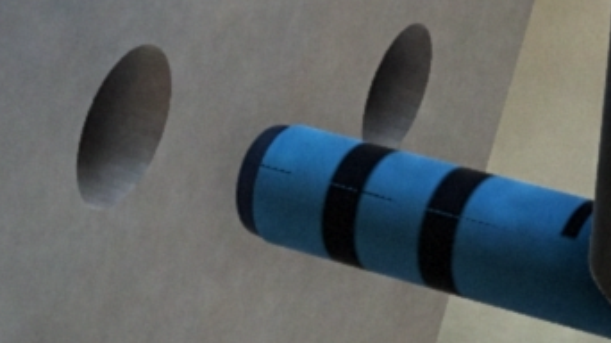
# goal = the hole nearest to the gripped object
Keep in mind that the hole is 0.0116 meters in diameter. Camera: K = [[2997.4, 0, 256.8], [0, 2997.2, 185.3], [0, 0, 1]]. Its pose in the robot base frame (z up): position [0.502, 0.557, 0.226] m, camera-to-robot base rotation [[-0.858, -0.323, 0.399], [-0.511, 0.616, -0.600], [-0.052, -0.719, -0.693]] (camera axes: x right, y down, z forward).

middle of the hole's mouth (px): (124, 127)
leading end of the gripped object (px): (263, 178)
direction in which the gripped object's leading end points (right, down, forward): [-0.83, -0.22, 0.51]
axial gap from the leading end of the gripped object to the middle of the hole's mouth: 10.8 mm
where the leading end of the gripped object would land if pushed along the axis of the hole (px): (123, 125)

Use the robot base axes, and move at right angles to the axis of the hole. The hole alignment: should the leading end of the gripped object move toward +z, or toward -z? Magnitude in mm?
0.2 mm -z

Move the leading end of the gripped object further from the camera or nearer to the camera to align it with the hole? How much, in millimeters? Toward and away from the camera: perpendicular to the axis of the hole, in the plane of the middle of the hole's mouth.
0.3 mm further

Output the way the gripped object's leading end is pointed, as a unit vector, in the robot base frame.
[0.99, -0.02, -0.15]

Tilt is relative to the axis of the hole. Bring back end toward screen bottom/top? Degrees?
Toward screen bottom, 5°

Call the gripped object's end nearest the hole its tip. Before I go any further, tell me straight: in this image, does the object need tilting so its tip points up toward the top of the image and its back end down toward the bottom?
Yes

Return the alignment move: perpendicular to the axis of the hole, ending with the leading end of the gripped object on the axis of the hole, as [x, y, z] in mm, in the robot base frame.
[0.0, -0.1, -0.2]

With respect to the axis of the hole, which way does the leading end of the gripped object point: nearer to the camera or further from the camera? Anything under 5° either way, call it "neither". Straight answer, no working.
further
